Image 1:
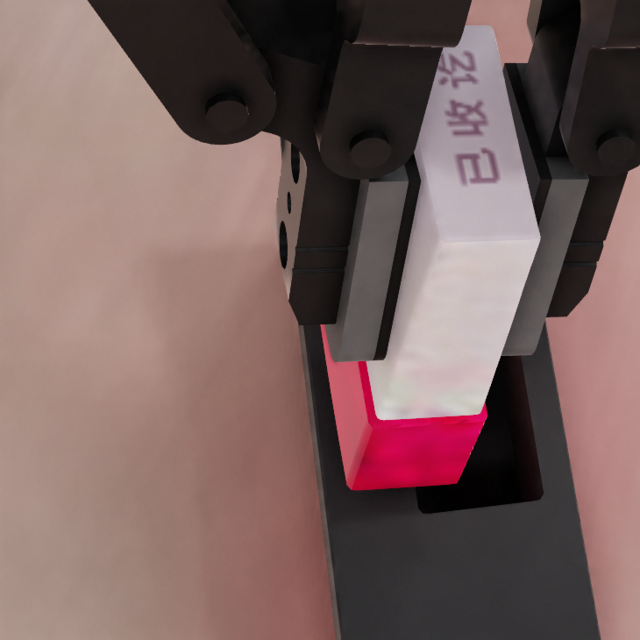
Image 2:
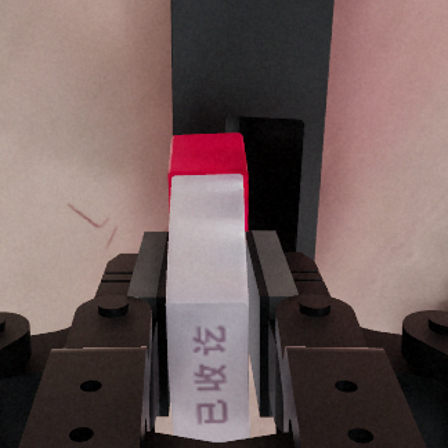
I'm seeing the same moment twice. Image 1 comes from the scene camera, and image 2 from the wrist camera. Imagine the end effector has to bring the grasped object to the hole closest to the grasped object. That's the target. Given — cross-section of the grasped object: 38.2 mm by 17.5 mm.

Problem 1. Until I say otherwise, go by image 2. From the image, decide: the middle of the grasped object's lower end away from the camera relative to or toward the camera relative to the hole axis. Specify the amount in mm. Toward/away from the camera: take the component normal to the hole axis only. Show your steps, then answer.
Image 2: leading end at (208, 201), hole at (261, 188)
Image 1: leading end at (384, 377), hole at (464, 390)
Let g be the gap along the axis, d the offset away from image 2's camera, and s the offset to the right in image 2
s ≈ -12.3 mm
In image 2 it looks 6.2 mm out along the axis: 0.48 g + 0.88 d + 0.06 s = 6.2
In image 1 it looks 1.2 mm out along the axis: 0.45 g - 0.9 d - 0.01 s = 1.2
Solving: g = 8.7 mm, d = 3.1 mm
=> away, 3.1 mm
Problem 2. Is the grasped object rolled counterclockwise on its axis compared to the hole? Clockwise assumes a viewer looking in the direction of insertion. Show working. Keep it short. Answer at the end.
Across its leading end, its midline runs from (174, 202) to (242, 201)
Matched to the hole, that would run from (173, 201) to (242, 202)
So it's rolled about 2° counterclockwise
=> yes
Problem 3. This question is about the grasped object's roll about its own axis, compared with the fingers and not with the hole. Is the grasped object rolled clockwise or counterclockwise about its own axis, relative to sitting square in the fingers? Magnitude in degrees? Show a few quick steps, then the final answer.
Across its leading end, its midline runs from (174, 202) to (242, 201)
Square in the fingers, that would run from (173, 202) to (242, 201)
So it's rolled about 1° counterclockwise
=> counterclockwise, 1°
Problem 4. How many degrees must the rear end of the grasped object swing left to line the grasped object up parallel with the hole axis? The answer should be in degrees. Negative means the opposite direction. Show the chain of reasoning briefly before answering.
Leading end at (208, 201)
50 mm back along its center line: (210, 329)
If it were straight, that would be at (165, 330)
The difference has a component of 43.6 px right
At about 5.33 px/mm, that's 43.6 / 5.33 = 8.2 mm
Its rear end leans asin(8.2 / 50) = 9° that way, so its leading end points left
=> +9
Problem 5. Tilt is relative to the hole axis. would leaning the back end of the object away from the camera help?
yes
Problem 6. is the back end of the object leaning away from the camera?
no
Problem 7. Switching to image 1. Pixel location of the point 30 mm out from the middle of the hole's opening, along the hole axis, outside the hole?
(470, 299)
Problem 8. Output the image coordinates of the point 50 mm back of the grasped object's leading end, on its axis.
(447, 197)
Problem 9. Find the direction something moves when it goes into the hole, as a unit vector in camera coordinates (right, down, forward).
[-0.07, 0.43, 0.90]
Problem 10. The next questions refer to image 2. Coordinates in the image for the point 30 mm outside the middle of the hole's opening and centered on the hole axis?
(248, 251)
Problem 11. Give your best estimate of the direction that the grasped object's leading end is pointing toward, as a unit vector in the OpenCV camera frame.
[0.04, -0.37, 0.93]
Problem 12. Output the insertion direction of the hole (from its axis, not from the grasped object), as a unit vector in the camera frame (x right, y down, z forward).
[0.21, -0.38, 0.90]
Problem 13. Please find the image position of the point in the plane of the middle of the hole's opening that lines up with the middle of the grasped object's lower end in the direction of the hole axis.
(213, 185)
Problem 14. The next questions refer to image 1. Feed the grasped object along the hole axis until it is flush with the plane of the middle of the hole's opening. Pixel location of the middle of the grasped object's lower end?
(384, 402)
